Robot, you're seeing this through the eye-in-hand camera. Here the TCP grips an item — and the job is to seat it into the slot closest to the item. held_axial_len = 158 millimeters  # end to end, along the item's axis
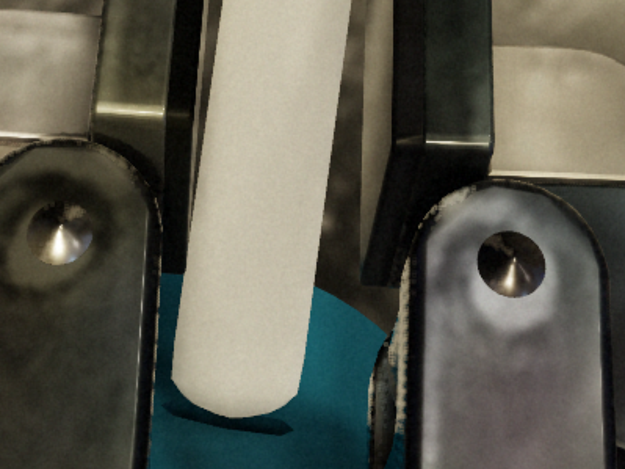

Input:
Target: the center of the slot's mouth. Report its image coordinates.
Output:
(227, 419)
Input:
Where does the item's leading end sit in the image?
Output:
(232, 411)
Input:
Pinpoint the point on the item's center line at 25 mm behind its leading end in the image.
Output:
(245, 268)
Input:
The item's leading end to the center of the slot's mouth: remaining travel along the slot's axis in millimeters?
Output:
1.0 mm
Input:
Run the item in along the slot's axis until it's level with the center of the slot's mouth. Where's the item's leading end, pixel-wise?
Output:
(230, 418)
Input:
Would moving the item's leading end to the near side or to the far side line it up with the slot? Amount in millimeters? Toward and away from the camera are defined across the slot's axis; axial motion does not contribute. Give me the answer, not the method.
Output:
0.2 mm to the near side
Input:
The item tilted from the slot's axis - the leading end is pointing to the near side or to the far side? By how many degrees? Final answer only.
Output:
14° to the far side
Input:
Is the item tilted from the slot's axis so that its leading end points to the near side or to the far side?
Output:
far side
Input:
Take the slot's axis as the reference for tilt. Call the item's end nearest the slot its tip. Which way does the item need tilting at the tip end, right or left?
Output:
Left
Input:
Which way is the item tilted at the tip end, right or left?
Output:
Right
